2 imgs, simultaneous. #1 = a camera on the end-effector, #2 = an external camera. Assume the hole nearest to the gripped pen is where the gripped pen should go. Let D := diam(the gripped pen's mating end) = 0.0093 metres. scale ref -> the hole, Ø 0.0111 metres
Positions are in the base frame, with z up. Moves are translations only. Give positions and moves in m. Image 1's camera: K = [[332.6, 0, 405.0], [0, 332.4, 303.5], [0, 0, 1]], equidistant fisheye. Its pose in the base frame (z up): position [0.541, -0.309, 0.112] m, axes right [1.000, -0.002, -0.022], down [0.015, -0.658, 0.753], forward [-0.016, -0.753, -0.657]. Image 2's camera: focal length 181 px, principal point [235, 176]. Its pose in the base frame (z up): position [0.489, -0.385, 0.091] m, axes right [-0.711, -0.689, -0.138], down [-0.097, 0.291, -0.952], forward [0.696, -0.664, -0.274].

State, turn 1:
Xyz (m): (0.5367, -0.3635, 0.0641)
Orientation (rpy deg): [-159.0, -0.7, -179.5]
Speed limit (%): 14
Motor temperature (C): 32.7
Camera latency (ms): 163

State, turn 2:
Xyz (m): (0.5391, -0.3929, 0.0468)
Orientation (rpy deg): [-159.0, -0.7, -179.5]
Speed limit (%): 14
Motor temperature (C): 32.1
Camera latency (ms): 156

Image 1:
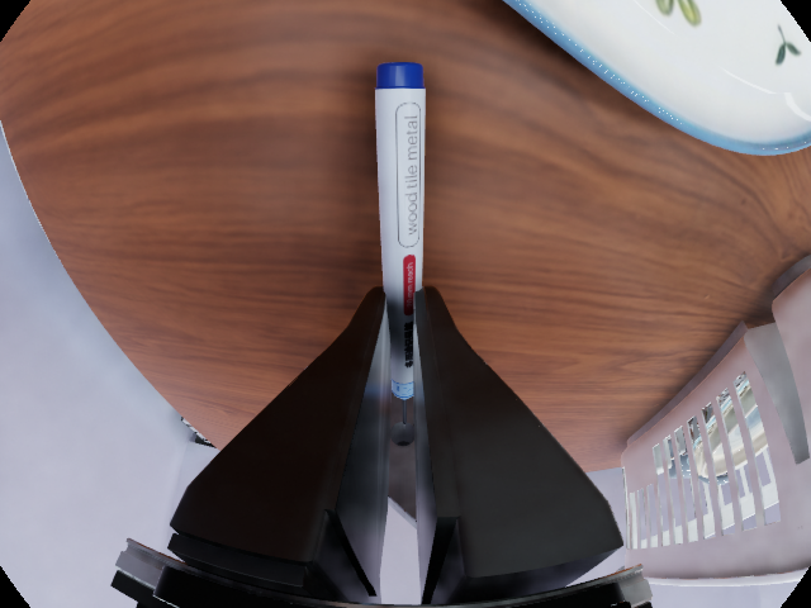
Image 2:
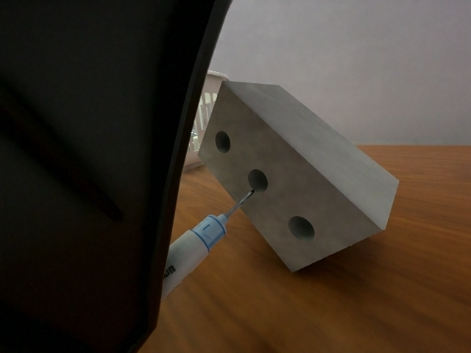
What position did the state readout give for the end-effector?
(0.5391, -0.3929, 0.0468)
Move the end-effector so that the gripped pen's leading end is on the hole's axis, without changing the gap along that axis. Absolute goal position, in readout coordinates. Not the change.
(0.5384, -0.3929, 0.0507)
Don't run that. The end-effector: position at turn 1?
(0.5367, -0.3635, 0.0641)
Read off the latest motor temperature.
32.1 C
